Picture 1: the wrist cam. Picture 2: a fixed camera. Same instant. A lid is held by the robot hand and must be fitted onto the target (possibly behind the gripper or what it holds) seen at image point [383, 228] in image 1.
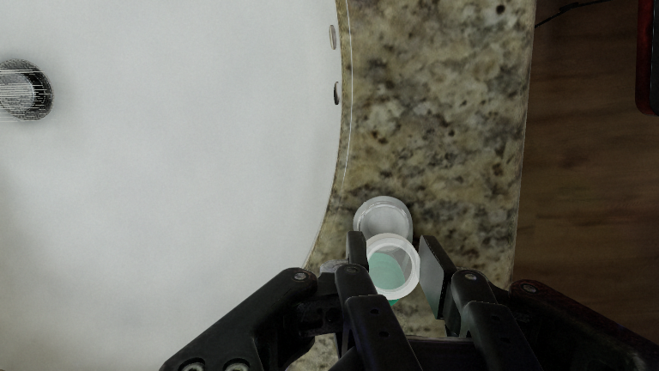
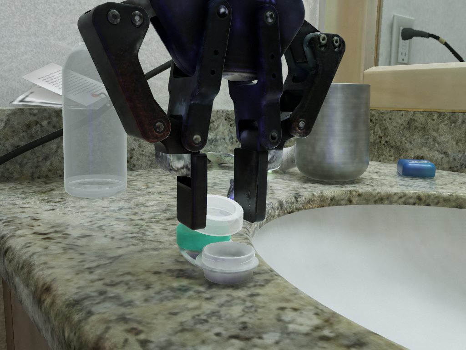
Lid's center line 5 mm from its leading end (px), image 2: (214, 212)
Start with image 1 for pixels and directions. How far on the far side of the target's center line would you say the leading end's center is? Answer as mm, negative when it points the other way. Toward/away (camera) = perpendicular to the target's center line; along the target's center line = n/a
14
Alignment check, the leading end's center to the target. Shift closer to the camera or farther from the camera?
Closer
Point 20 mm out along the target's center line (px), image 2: (229, 211)
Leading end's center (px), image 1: (387, 264)
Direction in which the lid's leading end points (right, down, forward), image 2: [-0.16, 0.91, 0.38]
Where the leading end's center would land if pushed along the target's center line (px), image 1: (383, 253)
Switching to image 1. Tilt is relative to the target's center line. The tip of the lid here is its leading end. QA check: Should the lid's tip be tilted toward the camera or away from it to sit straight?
The tip should be tilted 15° toward the camera.
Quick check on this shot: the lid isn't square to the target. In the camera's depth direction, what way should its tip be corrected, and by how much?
Toward the camera, 15°
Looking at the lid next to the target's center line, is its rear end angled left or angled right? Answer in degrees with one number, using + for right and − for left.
5
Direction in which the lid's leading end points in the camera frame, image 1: [0.00, -0.01, 1.00]
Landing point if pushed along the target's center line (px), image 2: (213, 241)
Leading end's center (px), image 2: (213, 220)
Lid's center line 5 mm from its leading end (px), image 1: (388, 267)
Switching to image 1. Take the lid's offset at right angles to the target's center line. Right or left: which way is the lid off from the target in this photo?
It's off to the left.
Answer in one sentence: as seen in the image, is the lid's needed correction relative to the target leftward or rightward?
Its needed correction is rightward.
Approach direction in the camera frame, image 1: [0.00, -0.28, 0.96]
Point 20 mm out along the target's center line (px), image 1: (390, 245)
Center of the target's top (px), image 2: (228, 249)
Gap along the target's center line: 12 mm
